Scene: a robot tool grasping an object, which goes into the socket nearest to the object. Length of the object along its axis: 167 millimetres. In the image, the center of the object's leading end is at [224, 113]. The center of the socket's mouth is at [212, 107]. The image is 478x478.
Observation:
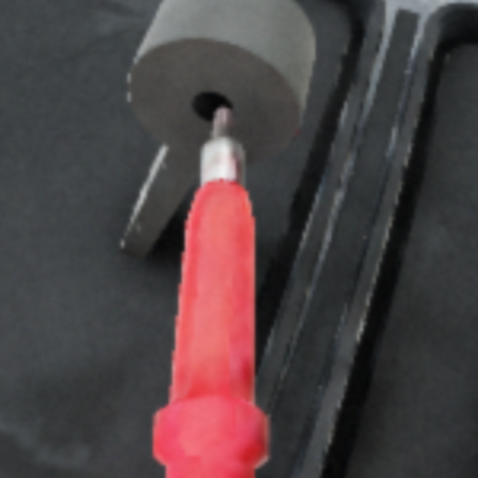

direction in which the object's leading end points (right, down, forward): [0.04, -0.75, 0.66]
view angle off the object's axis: 46°
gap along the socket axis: 0.004 m
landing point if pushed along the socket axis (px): [228, 99]
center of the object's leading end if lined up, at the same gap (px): [207, 121]
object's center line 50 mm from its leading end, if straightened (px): [141, 379]

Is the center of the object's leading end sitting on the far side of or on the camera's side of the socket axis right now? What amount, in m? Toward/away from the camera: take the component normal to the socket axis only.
camera's side, 0.003 m

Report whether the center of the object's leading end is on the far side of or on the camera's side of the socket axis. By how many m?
camera's side, 0.003 m

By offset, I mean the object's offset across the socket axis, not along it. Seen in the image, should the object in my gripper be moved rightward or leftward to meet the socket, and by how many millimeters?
Leftward, 2 mm

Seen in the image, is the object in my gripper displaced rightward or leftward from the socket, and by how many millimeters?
Rightward, 2 mm
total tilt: 11°
